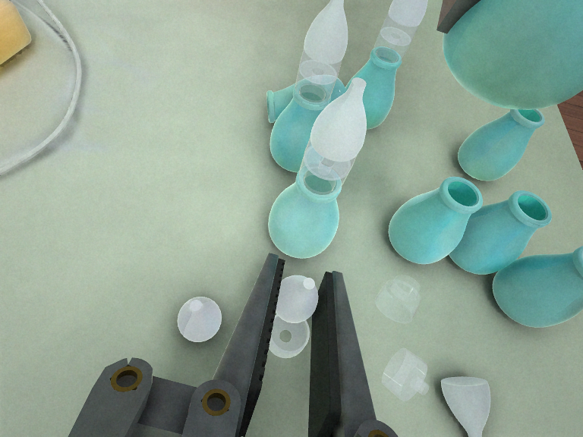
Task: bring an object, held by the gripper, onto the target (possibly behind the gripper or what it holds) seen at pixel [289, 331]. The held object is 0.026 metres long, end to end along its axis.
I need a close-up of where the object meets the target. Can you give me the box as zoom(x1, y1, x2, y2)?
zoom(210, 230, 370, 390)
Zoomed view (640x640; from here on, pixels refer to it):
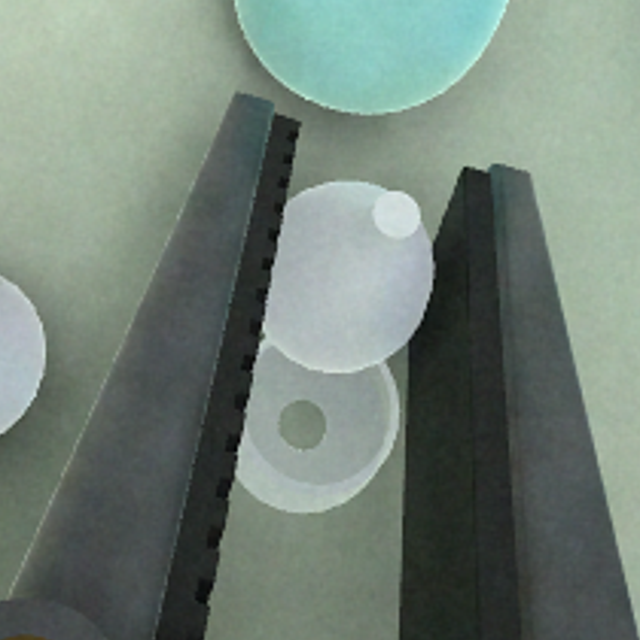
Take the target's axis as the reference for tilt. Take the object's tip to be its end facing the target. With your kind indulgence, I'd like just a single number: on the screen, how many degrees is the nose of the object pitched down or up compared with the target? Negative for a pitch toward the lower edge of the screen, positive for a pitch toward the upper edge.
+2°
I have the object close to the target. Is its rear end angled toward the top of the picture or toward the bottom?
Bottom
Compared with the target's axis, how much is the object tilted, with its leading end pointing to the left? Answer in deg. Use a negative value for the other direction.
3
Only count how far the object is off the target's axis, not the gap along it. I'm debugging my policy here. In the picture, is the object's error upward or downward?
Upward
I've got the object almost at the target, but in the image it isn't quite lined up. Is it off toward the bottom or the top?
top
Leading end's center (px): x=333, y=283
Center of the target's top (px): x=317, y=405
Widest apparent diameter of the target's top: 176 px
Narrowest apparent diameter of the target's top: 164 px
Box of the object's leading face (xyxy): [245, 197, 418, 374]
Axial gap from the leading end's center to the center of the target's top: 10.5 mm
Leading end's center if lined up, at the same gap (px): x=334, y=384
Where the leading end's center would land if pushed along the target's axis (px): x=317, y=309
